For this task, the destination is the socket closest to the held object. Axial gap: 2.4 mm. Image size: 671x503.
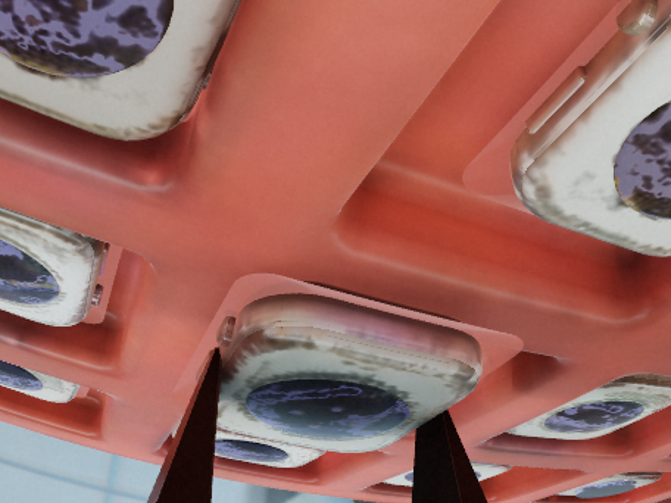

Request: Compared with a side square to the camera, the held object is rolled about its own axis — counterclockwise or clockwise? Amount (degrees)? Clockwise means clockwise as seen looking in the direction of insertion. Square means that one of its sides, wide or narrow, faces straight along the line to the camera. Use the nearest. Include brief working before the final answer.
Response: Across its leading end, its midline runs from [217, 328] to [432, 379]
Square to the camera, that would run from [215, 348] to [446, 362]
So it's rolled about 21° clockwise
Answer: Clockwise, 21°

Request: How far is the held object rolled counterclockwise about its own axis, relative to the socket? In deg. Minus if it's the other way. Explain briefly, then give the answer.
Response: Across its leading end, its midline runs from [217, 328] to [432, 379]
Matched to the socket, that would run from [217, 329] to [432, 378]
So it's rolled about 0°
Answer: 0

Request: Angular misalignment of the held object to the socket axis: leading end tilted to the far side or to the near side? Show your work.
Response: If it were straight, the held object would be seen about 68° from end-on
It's seen about 64° from end-on
Its rear end leans 68 - 64 = 4° to the near side, so its leading end points to the far side
Answer: Far side

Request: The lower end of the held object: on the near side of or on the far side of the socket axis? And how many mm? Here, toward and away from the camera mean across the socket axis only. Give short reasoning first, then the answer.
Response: Leading end at [330, 357], socket at [367, 387]
Gap along the axis ≈ 2.4 mm
Pushed straight in, it lands at [331, 344]
Its miss has a component of 41.0 px to the near side
Scale that way ≈ 1.95 px/mm
Offset = 41.0 / 1.95 = 21.0 mm
Answer: Near side, 21.0 mm

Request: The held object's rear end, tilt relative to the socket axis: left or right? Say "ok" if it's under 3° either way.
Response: ok
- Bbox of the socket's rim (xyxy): [194, 295, 577, 438]
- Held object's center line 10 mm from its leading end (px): [327, 412]
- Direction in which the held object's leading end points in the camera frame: [0.02, -0.71, 0.71]
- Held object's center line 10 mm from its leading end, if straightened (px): [326, 413]
